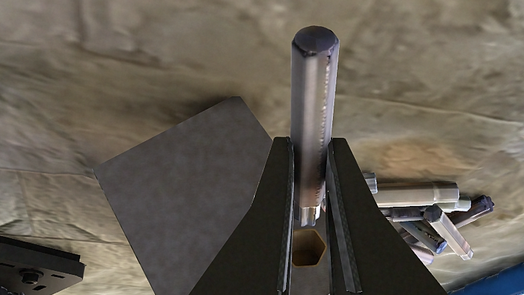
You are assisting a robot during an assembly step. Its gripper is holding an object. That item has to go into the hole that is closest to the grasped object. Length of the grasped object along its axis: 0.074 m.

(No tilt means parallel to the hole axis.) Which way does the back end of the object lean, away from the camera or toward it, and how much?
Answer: Away from the camera, 9 degrees.
